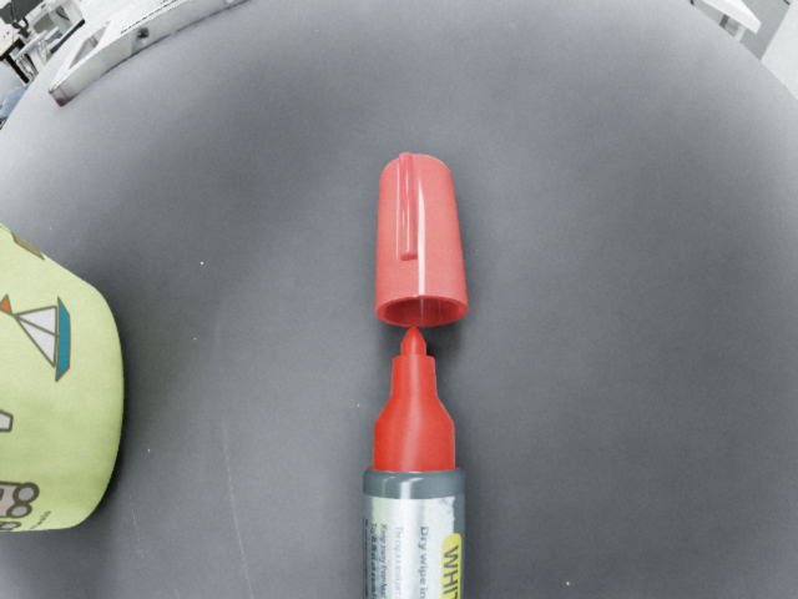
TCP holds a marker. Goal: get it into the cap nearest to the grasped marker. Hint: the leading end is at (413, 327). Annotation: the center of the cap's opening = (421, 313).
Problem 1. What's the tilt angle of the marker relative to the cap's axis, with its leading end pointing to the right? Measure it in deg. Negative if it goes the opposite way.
0.8
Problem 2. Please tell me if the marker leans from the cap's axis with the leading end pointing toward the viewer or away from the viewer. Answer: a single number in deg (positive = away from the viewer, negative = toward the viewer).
0.1
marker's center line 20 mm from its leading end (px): (414, 433)
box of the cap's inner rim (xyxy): [382, 298, 460, 325]
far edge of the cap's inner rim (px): (421, 325)
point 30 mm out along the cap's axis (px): (426, 473)
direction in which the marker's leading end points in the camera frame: [0.00, -0.93, 0.38]
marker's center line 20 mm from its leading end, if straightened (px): (415, 433)
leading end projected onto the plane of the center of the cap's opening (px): (412, 313)
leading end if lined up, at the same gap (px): (422, 327)
